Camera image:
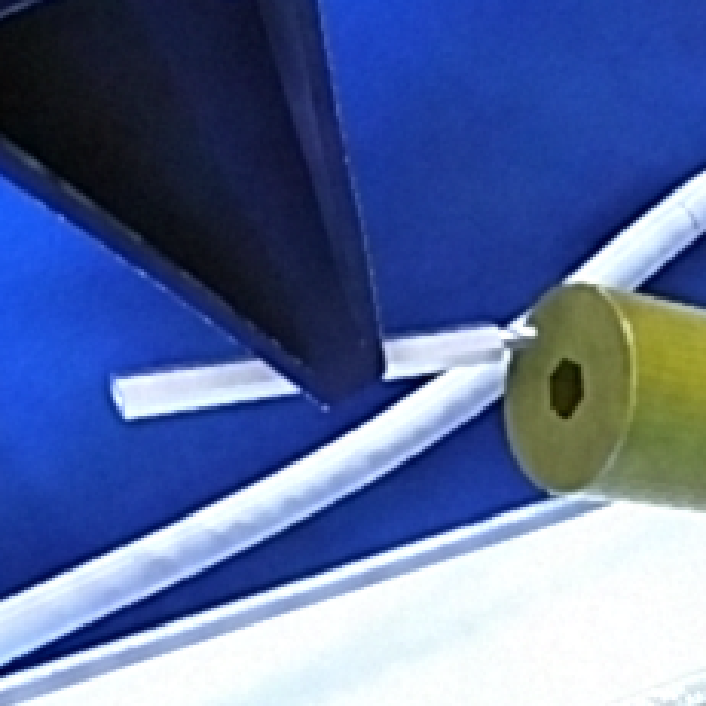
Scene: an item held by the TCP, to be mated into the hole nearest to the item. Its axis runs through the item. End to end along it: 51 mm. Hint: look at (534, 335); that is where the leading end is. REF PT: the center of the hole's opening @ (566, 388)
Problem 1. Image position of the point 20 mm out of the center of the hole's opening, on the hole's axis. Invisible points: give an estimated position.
(427, 362)

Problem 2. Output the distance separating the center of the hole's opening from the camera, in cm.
30.7 cm

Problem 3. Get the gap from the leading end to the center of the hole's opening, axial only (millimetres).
2.8

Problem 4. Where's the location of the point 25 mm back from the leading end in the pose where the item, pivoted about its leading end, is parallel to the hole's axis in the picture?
(355, 298)

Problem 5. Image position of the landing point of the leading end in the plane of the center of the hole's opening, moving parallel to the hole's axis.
(552, 339)

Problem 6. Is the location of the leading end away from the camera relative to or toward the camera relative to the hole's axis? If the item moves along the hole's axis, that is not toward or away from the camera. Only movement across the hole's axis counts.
away

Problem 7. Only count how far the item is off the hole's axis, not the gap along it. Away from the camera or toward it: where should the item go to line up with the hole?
Toward it

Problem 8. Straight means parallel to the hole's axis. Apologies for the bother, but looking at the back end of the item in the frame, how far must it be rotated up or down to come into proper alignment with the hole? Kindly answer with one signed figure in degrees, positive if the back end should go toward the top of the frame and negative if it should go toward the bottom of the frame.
+19.9°

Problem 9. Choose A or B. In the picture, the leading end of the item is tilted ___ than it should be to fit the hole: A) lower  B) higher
B

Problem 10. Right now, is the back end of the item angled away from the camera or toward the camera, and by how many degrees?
Away from the camera, 13.5 degrees

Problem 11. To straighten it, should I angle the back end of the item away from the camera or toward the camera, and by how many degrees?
Toward the camera, 13.5 degrees
